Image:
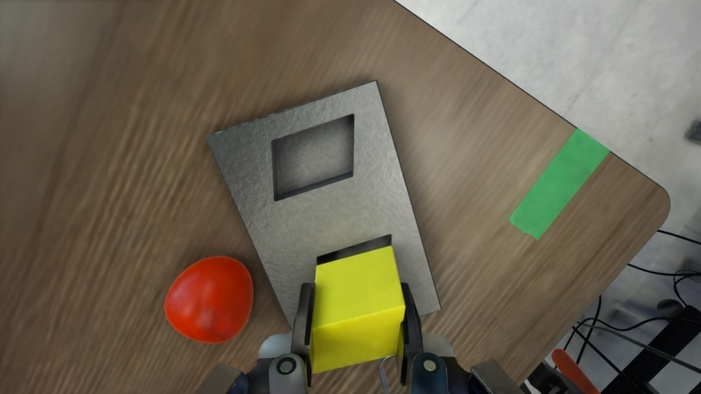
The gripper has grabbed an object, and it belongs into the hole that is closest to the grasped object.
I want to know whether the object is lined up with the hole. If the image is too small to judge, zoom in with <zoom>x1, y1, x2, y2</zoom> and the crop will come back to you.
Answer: <zoom>270, 180, 450, 360</zoom>
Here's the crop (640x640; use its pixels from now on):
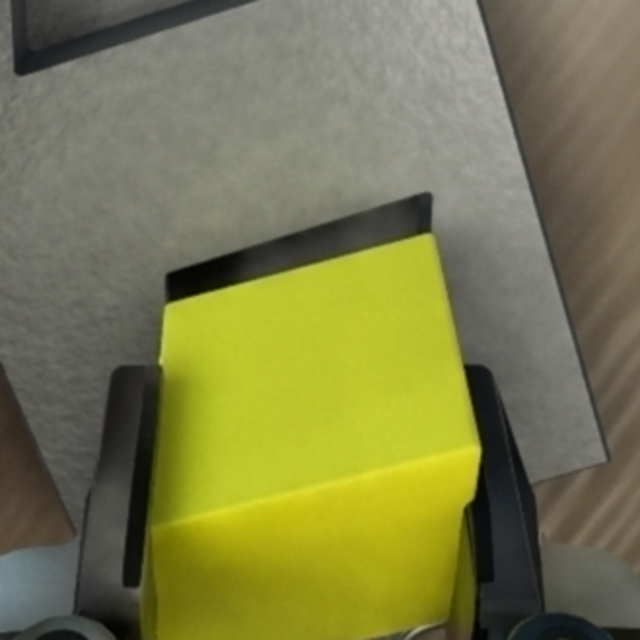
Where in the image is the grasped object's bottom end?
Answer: (294, 344)
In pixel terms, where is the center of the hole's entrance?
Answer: (296, 324)
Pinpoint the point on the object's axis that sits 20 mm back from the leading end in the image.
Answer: (299, 447)
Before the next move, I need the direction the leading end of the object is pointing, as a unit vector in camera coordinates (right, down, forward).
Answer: [-0.03, -0.47, 0.88]
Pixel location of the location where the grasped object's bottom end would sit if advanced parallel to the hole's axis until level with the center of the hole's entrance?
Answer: (292, 327)
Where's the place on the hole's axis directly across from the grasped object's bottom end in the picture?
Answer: (298, 342)
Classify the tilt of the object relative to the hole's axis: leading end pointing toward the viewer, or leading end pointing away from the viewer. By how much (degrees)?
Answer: 11 degrees toward
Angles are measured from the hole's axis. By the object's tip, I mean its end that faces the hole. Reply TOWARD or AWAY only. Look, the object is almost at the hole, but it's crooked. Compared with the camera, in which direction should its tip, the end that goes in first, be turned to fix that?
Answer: AWAY
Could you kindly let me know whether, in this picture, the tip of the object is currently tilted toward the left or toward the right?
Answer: The tip is tilted toward the right.
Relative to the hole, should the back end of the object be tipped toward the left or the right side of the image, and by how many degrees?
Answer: Toward the right side, 2 degrees
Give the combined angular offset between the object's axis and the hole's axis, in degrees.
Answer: 11
